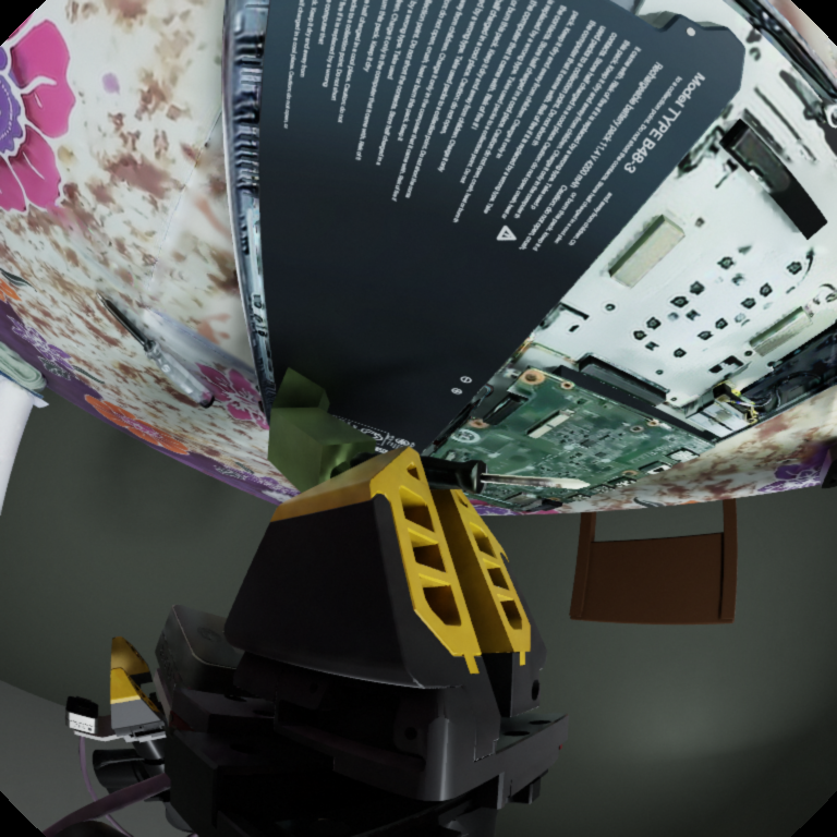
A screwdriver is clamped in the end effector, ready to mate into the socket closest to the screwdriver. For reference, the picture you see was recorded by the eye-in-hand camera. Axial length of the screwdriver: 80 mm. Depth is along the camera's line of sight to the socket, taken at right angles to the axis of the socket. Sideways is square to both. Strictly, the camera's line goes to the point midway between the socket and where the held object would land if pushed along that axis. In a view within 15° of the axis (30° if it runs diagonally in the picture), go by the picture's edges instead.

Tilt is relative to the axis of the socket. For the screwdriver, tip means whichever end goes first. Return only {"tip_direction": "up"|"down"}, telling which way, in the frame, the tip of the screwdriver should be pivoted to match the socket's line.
{"tip_direction": "up"}
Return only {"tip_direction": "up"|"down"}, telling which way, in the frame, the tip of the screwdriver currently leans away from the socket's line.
{"tip_direction": "down"}
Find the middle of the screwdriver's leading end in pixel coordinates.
[356, 465]
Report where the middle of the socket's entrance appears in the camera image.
[342, 476]
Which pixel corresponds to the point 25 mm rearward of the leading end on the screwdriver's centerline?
[409, 471]
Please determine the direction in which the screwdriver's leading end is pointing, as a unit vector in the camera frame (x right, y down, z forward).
[-0.75, 0.02, 0.67]
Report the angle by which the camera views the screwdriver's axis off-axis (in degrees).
39.4°
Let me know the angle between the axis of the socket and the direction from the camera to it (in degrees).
42.1°
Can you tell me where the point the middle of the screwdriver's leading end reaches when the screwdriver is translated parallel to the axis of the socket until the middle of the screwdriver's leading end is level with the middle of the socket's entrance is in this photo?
[350, 461]
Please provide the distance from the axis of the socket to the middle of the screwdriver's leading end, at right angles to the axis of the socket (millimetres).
5.9 mm
